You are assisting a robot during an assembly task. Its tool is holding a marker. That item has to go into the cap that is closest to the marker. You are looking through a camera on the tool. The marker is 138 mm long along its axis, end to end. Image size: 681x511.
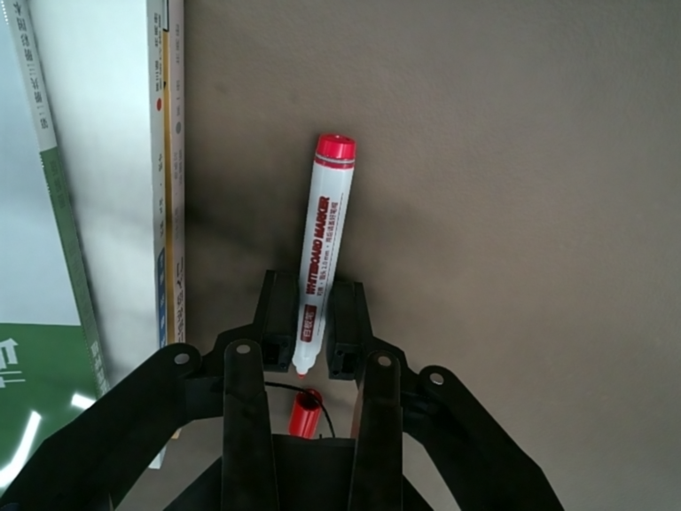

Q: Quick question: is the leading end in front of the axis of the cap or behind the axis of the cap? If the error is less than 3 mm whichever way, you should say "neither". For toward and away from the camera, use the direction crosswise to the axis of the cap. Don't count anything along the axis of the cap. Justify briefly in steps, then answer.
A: Leading end at (300, 377), cap at (309, 399)
Gap along the axis ≈ 14.9 mm
Pushed straight in, it lands at (296, 394)
Its miss has a component of 1.7 px away from the viewer
Scale that way ≈ 1.36 px/mm
Offset = 1.7 / 1.36 = 1.2 mm
So: neither

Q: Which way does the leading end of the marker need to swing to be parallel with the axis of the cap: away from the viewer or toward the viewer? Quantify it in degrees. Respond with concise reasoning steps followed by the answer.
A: If it were straight, the marker would be seen about 43° from end-on
It's seen about 41° from end-on
Its tail end leans 43 - 41 = 2° toward the viewer, so its leading end points away from the viewer
So: 2 degrees toward

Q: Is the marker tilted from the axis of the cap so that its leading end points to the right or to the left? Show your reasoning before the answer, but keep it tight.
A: Leading end at (300, 377)
50 mm back along its center line: (311, 310)
If it were straight, that would be at (317, 309)
The difference has a component of 5.4 px to the left
At about 1.92 px/mm, that's 5.4 / 1.92 = 2.8 mm
Its tail end leans asin(2.8 / 50) = 3° that way, so its leading end points to the right
So: Right

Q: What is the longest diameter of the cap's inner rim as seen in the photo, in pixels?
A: 23

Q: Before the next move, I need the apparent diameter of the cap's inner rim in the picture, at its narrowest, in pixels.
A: 19

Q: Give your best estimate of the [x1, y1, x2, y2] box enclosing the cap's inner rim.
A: [298, 389, 320, 409]

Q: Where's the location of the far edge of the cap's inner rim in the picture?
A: (311, 390)

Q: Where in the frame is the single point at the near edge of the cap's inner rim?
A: (307, 408)

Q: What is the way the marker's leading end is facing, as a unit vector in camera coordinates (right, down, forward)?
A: [-0.16, 0.86, 0.49]
